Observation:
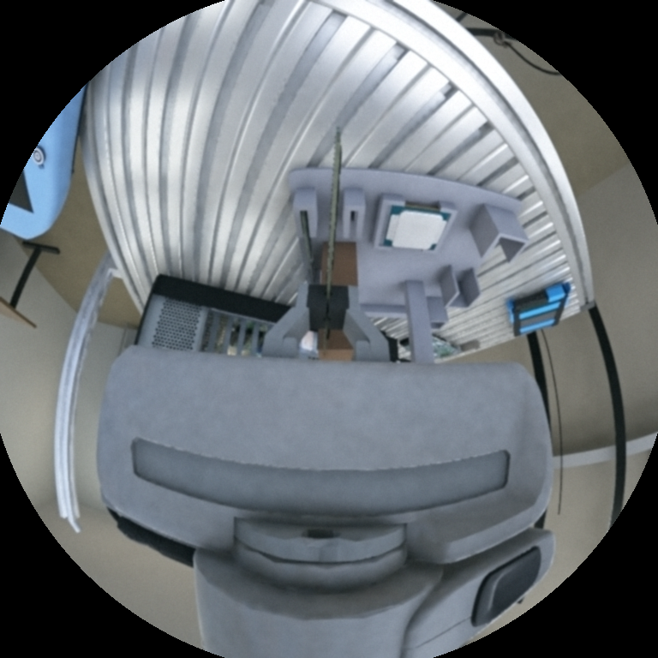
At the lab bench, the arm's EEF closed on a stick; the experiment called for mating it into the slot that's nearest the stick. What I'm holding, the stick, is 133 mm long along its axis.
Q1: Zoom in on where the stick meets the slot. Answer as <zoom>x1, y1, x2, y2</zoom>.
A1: <zoom>200, 190, 460, 450</zoom>
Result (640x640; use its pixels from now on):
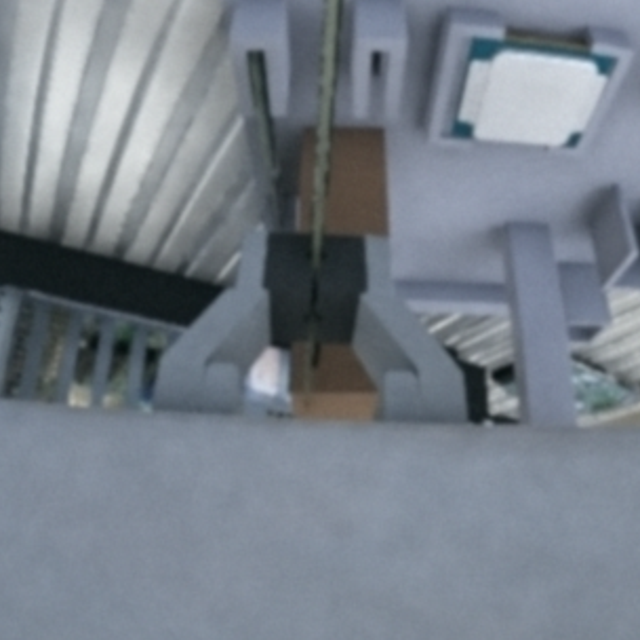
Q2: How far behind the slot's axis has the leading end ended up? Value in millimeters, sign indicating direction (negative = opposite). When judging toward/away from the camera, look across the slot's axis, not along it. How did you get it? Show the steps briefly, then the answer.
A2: Leading end at [308, 359], slot at [316, 320]
Gap along the axis ≈ 9.8 mm
Pushed straight in, it lands at [309, 370]
Its miss has a component of 49.5 px toward the viewer
Scale that way ≈ 2.93 px/mm
Offset = 49.5 / 2.93 = 16.9 mm
Answer: -16.9
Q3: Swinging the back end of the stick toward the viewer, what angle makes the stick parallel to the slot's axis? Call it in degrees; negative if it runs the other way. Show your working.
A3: Leading end at [308, 359]
50 mm back along its center line: [315, 248]
If it were straight, that would be at [301, 277]
The difference has a component of 30.3 px away from the viewer
At about 3.91 px/mm, that's 30.3 / 3.91 = 7.7 mm
Its back end leans asin(7.7 / 50) = 9° that way, so its leading end points toward the viewer
Answer: 9
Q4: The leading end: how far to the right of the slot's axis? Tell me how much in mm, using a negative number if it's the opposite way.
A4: -3.2
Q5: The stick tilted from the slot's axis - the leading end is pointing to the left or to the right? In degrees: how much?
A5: 4 degrees left
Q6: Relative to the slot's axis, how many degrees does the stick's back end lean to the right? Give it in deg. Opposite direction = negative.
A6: 4
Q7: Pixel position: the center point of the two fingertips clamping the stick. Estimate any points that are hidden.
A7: [315, 248]
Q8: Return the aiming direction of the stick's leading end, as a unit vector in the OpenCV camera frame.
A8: [-0.04, 0.52, 0.85]
